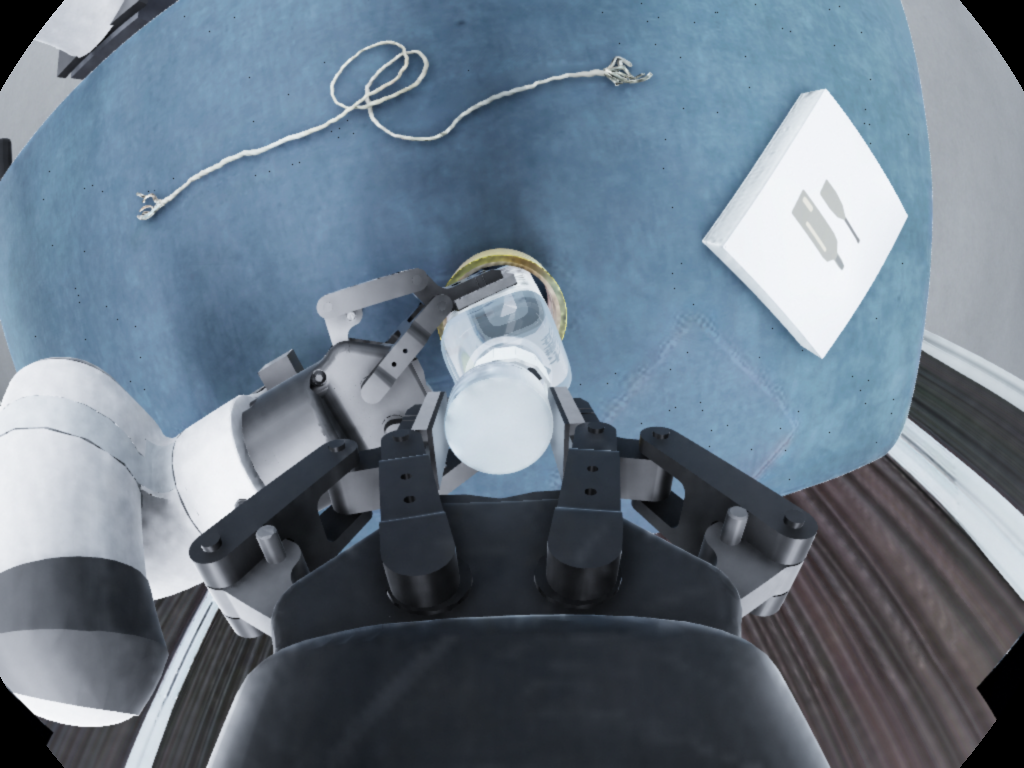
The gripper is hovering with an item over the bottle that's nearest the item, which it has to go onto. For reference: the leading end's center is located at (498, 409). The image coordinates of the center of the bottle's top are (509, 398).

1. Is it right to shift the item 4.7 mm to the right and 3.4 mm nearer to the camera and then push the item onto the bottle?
No. Tilt the item's tail end 4° further from the camera, pivoting on its leading end. Then make that move, and slide it straight on.

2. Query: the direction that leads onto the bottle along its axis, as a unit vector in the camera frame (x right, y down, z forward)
[-0.03, -0.40, 0.92]

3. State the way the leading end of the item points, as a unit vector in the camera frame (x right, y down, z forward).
[-0.04, -0.33, 0.94]

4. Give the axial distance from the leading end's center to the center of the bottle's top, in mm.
3.1 mm

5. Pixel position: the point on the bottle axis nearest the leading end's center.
(509, 401)

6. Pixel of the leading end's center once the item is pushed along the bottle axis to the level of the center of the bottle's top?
(498, 406)
